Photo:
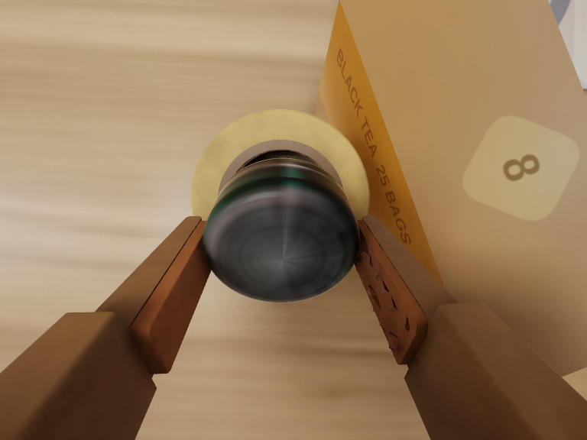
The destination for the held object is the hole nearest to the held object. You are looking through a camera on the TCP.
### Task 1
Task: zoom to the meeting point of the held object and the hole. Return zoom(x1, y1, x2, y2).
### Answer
zoom(110, 110, 380, 380)
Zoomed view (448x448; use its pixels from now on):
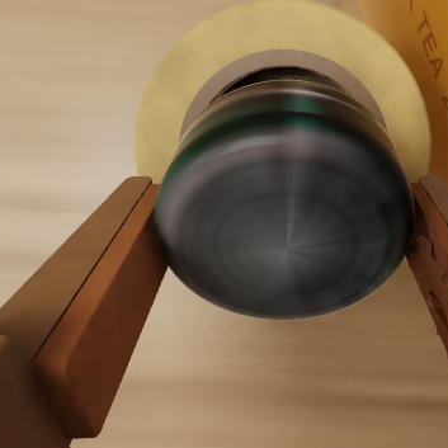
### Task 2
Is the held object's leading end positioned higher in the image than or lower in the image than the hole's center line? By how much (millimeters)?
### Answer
0 mm
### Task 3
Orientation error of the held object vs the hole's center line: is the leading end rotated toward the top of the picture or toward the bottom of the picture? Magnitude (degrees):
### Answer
20° up
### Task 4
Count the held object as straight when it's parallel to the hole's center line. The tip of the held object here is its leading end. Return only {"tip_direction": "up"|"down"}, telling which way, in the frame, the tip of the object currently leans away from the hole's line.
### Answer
{"tip_direction": "up"}
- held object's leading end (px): (287, 186)
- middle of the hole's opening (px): (285, 160)
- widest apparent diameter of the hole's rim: 182 px
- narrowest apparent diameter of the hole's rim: 178 px
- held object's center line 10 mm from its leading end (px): (287, 221)
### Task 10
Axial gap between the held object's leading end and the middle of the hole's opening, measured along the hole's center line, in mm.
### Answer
Hard to tell from nearly end-on: about 17 to 28 mm. A side view would settle it.
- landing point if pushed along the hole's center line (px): (287, 162)
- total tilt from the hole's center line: 20°
